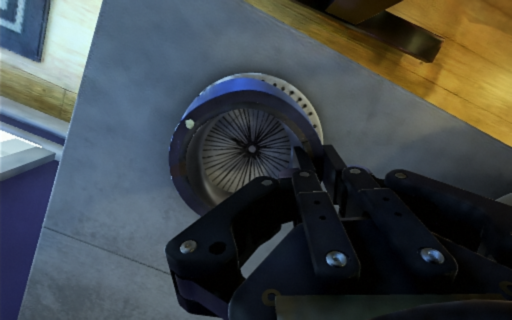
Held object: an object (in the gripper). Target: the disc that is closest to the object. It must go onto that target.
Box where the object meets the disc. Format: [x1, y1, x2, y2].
[100, 20, 340, 260]
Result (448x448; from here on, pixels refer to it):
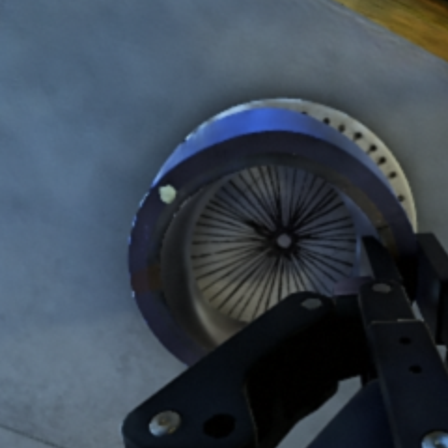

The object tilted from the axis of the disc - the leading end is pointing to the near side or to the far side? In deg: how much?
9° to the near side

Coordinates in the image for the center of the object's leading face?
(274, 244)

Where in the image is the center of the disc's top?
(282, 240)

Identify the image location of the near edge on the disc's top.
(296, 98)

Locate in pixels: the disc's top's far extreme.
(270, 359)

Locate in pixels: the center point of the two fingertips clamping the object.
(395, 261)

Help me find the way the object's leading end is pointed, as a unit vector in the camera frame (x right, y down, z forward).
[0.01, -0.45, 0.89]

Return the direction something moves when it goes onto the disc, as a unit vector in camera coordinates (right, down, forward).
[0.00, -0.30, 0.95]

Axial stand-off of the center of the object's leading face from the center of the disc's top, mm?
Can't tell exactly from this far: about 0 to 16 mm. A closer look would settle it.

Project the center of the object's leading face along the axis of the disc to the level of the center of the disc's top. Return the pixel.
(275, 238)

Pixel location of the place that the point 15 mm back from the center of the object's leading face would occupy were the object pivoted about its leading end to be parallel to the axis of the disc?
(273, 256)

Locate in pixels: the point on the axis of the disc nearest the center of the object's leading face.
(282, 246)
